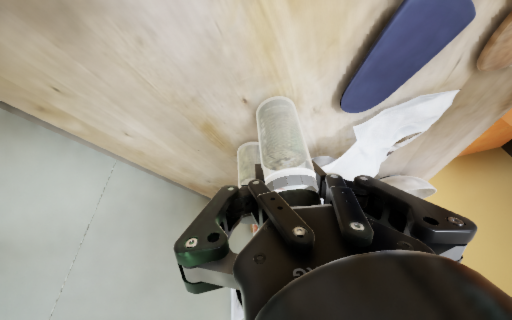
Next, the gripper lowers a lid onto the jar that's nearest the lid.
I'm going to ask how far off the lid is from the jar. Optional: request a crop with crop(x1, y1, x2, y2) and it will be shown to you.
crop(230, 140, 330, 240)
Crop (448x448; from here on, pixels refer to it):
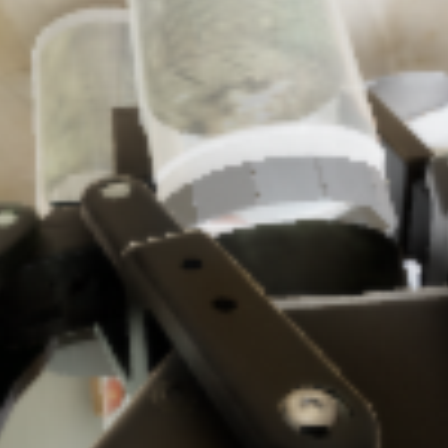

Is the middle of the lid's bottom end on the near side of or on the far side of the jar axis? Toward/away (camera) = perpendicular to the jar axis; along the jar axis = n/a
far side

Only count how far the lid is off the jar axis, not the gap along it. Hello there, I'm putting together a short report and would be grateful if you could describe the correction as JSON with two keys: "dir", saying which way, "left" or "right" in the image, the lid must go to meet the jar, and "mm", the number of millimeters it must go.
{"dir": "right", "mm": 2.4}

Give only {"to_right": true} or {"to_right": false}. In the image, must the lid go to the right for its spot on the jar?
{"to_right": true}

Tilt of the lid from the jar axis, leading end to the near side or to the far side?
far side

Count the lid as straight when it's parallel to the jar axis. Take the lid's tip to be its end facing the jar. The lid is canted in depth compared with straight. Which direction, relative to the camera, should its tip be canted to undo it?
Toward the camera
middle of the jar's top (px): (276,247)
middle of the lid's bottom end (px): (270,277)
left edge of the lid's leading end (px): (145,296)
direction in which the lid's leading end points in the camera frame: [-0.07, -0.80, 0.59]
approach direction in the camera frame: [-0.09, -0.84, 0.54]
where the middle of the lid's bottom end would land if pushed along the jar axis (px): (266,261)
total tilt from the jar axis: 4°
